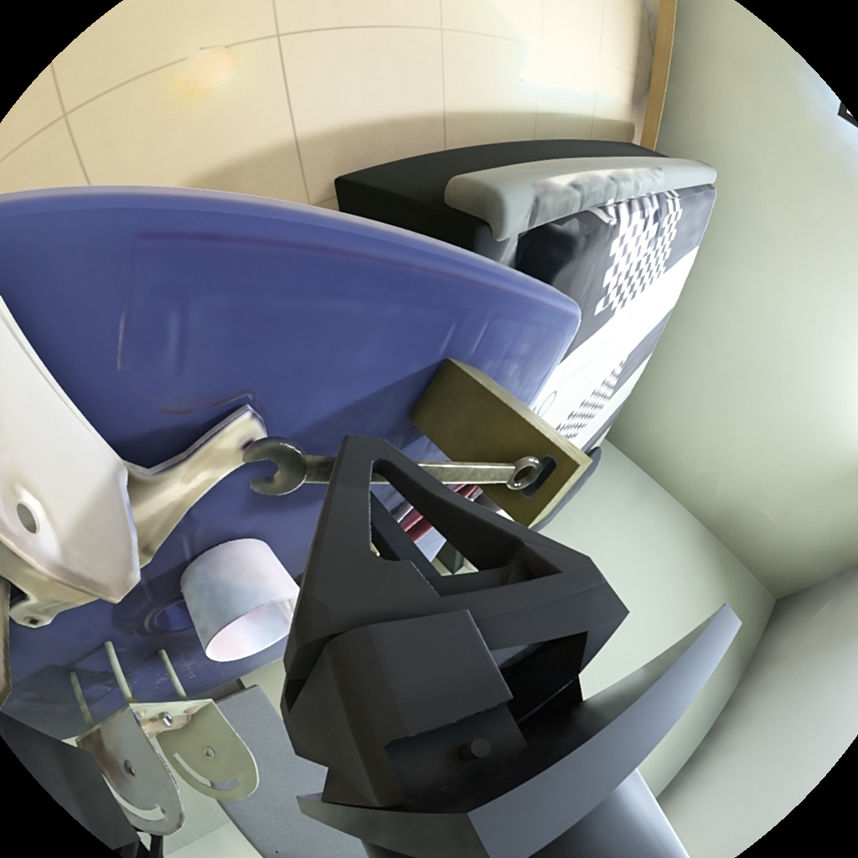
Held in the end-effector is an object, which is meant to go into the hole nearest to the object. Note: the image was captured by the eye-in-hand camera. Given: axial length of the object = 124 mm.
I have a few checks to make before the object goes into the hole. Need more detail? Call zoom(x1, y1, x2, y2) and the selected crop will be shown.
zoom(410, 340, 620, 550)
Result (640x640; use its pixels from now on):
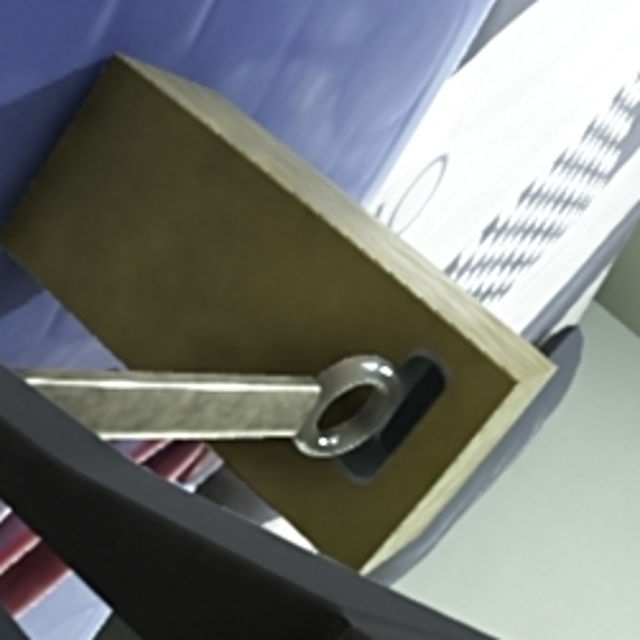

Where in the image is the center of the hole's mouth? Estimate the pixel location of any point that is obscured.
(390, 416)

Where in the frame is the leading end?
(387, 406)

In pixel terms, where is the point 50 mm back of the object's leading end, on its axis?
(107, 406)

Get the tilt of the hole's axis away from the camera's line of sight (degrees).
17°

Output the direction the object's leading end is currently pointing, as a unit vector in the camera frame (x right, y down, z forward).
[0.87, 0.07, 0.48]

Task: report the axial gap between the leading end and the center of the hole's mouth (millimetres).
1.1 mm

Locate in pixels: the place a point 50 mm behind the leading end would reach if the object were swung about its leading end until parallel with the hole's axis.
(259, 443)

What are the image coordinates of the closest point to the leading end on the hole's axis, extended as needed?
(388, 417)

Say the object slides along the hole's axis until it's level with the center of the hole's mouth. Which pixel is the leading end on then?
(389, 406)

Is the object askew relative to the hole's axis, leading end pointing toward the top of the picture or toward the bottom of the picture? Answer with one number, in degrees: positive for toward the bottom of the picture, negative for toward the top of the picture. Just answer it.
11

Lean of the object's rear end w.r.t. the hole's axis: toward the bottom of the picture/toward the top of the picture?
up

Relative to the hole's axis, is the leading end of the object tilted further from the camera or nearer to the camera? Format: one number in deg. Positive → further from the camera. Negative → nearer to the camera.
-26

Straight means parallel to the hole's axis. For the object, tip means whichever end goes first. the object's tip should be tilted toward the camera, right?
no
